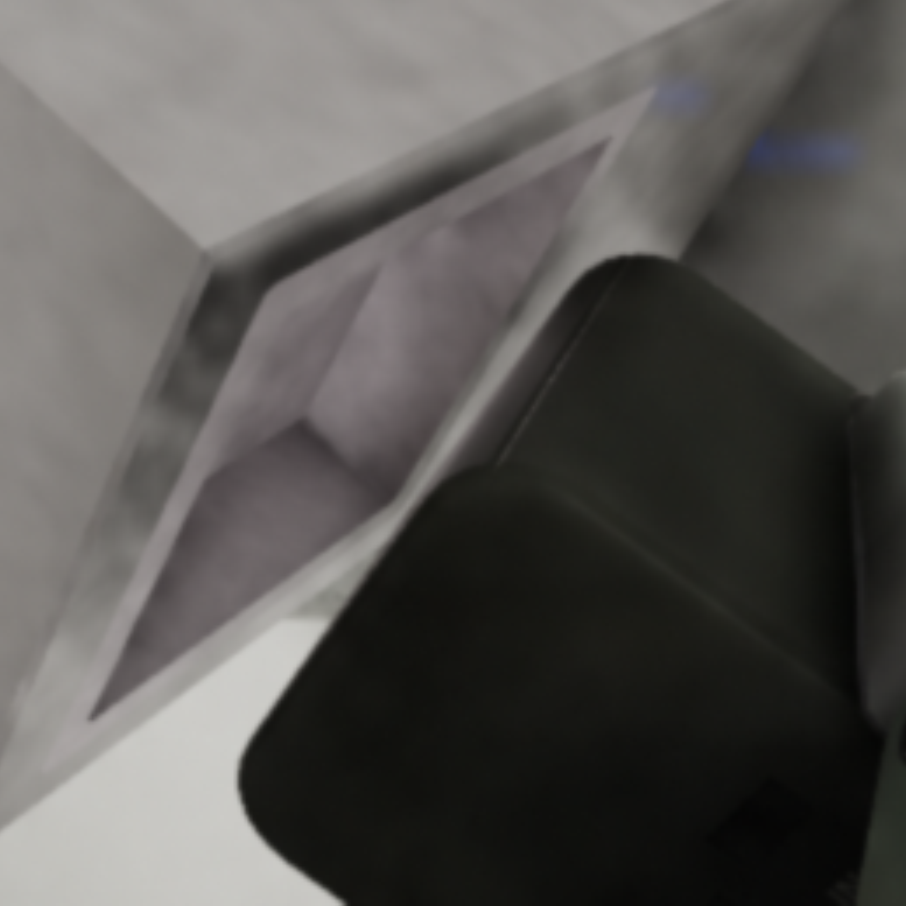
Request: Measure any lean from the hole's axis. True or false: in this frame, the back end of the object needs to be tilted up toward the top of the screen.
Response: False
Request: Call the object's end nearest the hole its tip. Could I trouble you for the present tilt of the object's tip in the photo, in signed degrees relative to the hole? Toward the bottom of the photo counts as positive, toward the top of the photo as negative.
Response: +7°
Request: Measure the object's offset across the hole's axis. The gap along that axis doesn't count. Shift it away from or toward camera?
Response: Toward
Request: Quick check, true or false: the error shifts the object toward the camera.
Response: False
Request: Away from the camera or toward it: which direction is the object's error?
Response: Away from the camera.
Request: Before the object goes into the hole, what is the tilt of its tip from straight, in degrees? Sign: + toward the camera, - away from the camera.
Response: +12°
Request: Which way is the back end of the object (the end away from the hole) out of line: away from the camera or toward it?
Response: Away from the camera
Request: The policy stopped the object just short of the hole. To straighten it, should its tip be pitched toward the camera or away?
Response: Its tip should be pitched away from the camera.
